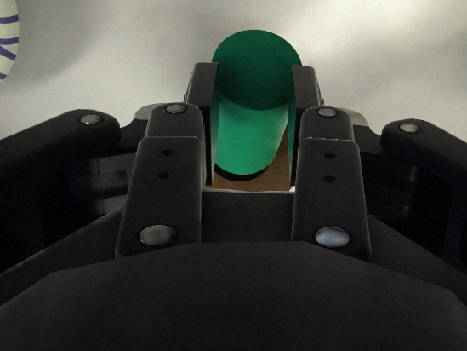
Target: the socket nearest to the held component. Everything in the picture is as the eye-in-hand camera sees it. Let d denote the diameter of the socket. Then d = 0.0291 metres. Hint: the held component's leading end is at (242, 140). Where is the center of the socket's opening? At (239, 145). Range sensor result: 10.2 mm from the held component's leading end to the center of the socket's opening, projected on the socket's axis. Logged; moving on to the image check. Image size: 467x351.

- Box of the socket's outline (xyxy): [203, 110, 275, 181]
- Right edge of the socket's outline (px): (275, 146)
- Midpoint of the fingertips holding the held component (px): (255, 95)
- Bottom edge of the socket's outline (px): (239, 181)
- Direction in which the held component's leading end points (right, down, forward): [-0.18, 0.36, 0.91]
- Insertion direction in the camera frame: [-0.17, 0.15, 0.97]
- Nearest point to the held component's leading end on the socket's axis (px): (241, 141)
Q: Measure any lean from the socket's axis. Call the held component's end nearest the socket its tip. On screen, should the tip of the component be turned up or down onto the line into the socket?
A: up
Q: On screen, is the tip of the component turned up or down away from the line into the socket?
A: down
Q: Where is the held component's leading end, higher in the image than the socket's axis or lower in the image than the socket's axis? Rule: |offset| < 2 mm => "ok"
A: ok
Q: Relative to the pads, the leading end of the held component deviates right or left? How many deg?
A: 5° left
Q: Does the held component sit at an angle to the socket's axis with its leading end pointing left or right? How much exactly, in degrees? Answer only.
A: 1° left
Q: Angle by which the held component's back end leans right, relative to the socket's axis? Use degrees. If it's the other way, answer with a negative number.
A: +1
